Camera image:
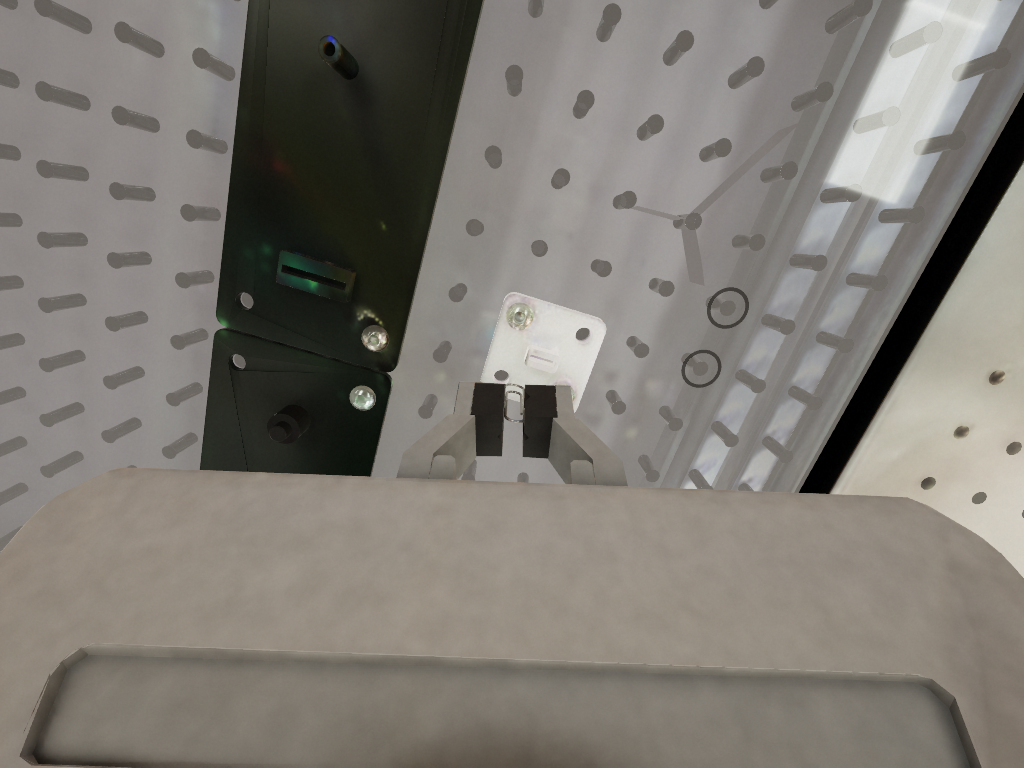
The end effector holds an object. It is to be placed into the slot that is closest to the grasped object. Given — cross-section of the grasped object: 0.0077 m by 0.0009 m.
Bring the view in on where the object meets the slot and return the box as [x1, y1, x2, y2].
[440, 300, 580, 440]
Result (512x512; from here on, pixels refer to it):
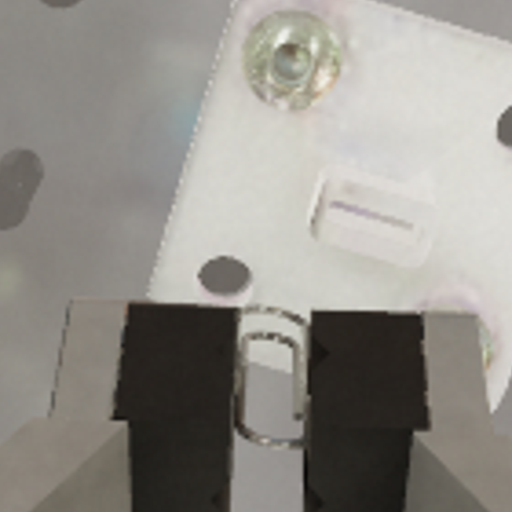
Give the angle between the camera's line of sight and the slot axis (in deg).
16
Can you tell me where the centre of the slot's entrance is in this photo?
(374, 223)
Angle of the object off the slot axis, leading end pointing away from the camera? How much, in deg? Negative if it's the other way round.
0
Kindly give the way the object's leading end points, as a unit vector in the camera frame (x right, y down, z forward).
[0.01, -0.31, 0.95]
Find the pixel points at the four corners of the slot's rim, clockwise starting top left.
(332, 199), (423, 226), (416, 247), (325, 220)
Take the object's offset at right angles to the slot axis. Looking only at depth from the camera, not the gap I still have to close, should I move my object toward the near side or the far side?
Toward the near side.
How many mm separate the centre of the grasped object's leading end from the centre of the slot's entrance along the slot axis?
5 mm
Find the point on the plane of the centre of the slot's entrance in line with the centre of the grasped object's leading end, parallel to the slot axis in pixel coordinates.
(271, 294)
